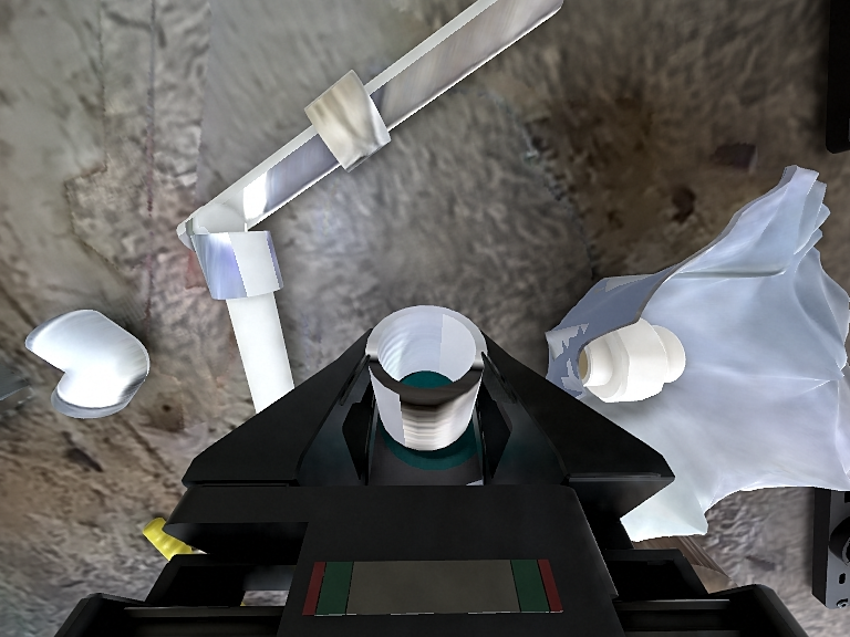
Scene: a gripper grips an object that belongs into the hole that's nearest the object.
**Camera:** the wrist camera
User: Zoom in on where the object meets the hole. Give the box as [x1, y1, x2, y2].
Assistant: [330, 280, 560, 510]
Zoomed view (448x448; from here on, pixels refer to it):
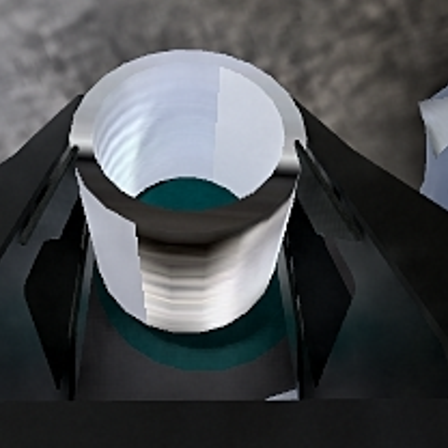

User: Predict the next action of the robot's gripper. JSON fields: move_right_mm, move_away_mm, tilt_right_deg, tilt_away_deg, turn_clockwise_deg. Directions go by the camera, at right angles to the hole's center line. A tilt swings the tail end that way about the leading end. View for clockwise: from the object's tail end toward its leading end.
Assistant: {"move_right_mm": 3.6, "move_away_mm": -0.3, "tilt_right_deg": -3, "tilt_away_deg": 0, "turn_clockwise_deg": 0}

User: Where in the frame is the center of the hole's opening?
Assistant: (201, 250)

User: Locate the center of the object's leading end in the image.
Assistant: (186, 238)

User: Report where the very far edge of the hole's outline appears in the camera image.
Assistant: (195, 175)

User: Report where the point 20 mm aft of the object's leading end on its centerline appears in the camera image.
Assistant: (187, 192)

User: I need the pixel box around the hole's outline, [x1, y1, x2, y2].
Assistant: [111, 175, 294, 348]

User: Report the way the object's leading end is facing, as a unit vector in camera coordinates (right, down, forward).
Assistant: [-0.01, 0.72, 0.69]

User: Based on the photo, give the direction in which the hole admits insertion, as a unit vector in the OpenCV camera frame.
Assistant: [0.05, 0.72, 0.70]

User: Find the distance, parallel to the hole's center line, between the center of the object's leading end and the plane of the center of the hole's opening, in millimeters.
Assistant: 6.6 mm

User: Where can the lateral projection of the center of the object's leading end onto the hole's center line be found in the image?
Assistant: (201, 238)

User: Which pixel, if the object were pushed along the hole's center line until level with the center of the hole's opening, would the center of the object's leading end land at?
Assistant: (187, 250)
